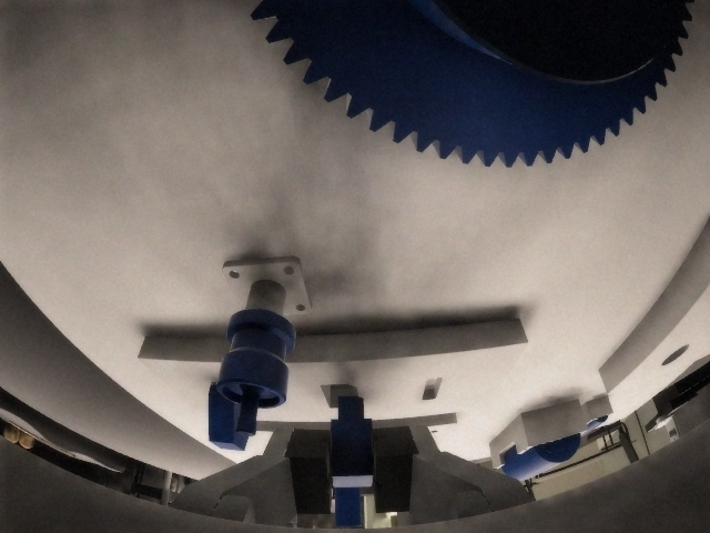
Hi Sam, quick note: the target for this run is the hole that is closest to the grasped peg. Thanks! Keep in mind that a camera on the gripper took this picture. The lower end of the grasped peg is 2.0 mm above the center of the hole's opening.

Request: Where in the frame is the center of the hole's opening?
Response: (341, 397)
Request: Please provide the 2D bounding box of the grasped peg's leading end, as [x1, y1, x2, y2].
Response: [338, 395, 363, 414]
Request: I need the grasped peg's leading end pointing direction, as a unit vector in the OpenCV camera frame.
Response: [-0.02, -0.68, 0.73]
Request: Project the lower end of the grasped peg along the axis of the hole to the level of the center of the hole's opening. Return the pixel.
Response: (350, 400)
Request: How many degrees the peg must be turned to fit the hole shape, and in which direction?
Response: 5° counterclockwise
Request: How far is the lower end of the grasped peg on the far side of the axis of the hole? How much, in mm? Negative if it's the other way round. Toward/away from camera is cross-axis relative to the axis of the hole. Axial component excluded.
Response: 3
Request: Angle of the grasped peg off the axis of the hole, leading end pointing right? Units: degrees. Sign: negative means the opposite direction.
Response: 0
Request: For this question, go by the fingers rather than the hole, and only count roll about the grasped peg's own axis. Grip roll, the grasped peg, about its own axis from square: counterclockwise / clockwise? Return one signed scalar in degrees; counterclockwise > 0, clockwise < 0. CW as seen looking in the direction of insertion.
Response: -1
